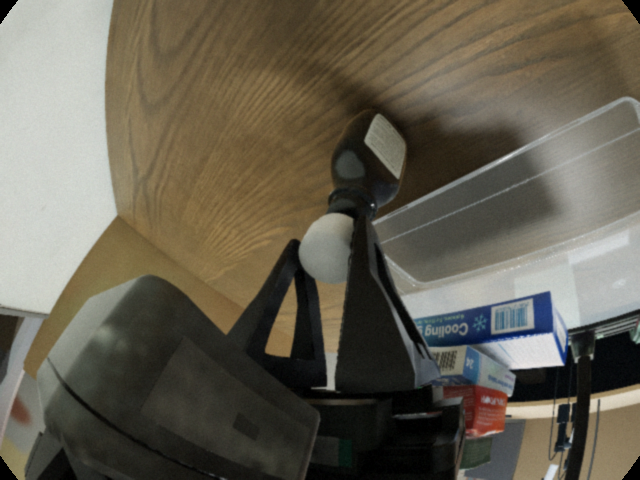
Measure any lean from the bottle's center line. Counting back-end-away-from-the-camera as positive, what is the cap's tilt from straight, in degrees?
-23 degrees
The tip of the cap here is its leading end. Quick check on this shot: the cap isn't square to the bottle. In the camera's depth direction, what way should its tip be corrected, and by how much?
Toward the camera, 23°
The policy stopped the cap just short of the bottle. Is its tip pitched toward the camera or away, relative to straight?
Its tip is pitched away from the camera.
